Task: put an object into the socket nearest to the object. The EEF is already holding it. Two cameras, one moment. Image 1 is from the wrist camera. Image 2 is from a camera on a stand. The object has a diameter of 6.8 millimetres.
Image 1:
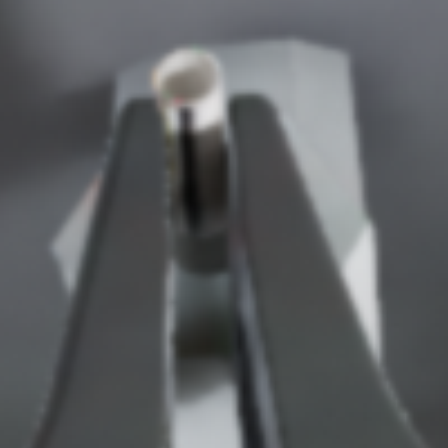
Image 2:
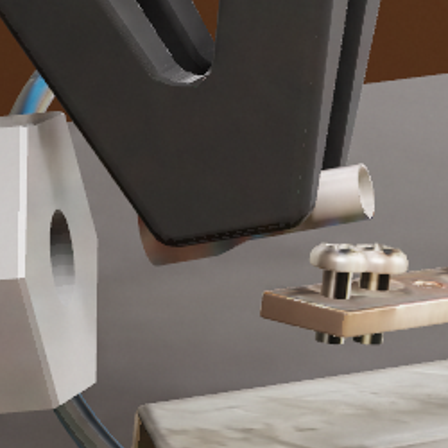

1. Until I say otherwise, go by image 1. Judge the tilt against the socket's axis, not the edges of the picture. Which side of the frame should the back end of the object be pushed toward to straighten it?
Left
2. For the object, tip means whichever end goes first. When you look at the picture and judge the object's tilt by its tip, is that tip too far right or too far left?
The tip is too far left.
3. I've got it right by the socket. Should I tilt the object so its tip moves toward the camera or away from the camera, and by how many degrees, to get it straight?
Tip toward the camera, 6°
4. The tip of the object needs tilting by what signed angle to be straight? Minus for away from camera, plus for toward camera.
+6°
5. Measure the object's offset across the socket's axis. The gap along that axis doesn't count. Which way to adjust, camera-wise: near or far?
Far.
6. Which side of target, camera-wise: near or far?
Near.
